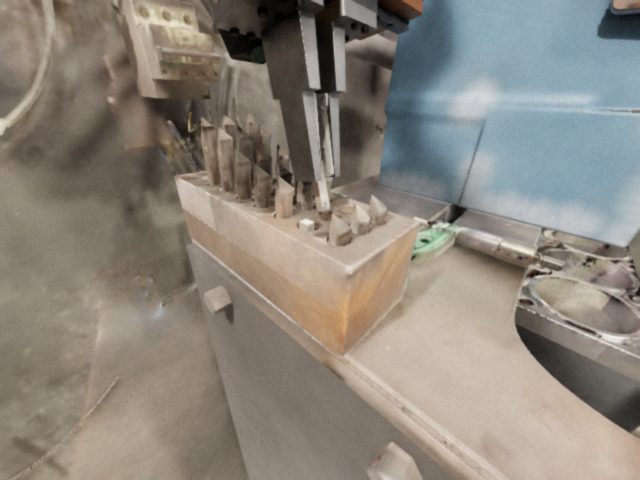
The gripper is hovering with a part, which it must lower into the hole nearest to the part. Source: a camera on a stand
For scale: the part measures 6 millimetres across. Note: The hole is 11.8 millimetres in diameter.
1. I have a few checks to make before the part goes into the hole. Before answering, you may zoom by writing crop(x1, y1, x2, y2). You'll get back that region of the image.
crop(270, 150, 370, 250)
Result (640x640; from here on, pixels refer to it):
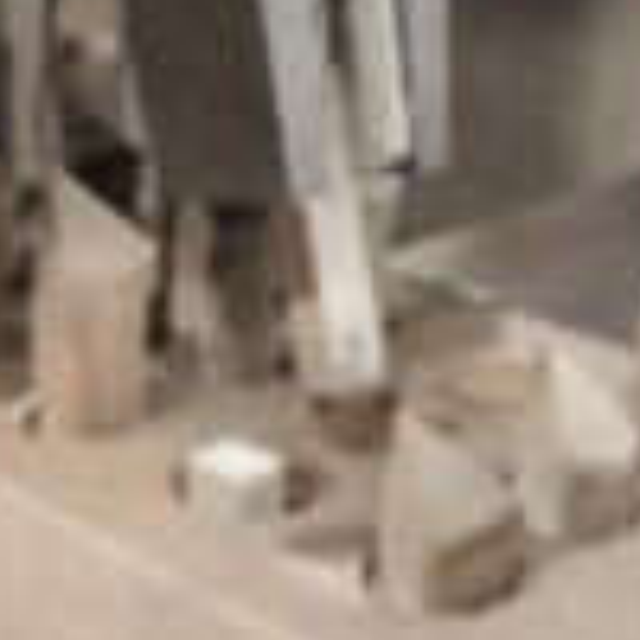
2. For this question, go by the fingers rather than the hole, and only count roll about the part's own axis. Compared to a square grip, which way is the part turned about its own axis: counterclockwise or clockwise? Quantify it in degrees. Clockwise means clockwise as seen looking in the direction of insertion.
Hard to tell from this view: somewhere between 25.0° clockwise and 19.0° counterclockwise. I'd look again from closer, or from another side.
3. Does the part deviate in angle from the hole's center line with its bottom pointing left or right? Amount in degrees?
Right, 12.3°
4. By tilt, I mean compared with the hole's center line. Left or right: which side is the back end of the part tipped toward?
Left
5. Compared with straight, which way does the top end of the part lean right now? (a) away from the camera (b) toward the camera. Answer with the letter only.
a
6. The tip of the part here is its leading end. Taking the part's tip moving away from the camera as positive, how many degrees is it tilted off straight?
-12.2°
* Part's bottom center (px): x=348, y=387
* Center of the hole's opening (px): x=382, y=425
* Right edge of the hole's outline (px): x=450, y=428
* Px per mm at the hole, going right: 11.3
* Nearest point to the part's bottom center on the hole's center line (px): x=384, y=388
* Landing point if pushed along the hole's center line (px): x=347, y=424
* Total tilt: 17.2°
